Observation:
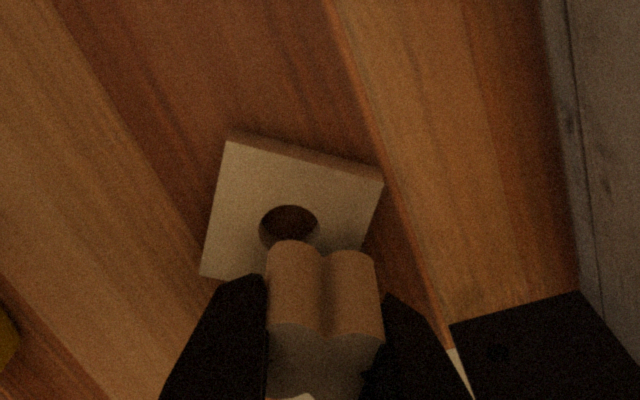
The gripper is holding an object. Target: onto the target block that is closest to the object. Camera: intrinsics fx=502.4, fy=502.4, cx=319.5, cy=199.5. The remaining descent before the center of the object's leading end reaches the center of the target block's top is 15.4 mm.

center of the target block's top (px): [288, 231]
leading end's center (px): [315, 282]
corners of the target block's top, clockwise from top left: [225, 140], [388, 180], [339, 306], [196, 279]
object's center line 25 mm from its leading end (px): [315, 363]
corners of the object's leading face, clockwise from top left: [271, 235], [379, 254], [353, 323], [255, 308]
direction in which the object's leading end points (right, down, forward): [-0.01, -0.55, 0.84]
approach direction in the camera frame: [-0.04, -0.48, 0.88]
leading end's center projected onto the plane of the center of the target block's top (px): [313, 248]

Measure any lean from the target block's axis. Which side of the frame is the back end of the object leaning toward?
Left

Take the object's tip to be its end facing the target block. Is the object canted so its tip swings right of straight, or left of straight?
Right

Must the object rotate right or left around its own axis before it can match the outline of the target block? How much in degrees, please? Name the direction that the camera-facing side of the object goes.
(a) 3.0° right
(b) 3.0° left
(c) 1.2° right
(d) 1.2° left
a

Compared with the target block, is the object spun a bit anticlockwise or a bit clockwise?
anticlockwise

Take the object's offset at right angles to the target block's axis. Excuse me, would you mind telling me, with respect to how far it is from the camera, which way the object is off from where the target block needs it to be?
Too far from the camera

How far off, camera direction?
5.5 mm too far from the camera.

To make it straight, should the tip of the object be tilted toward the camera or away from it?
The tip should be tilted 4.7° away from the camera.
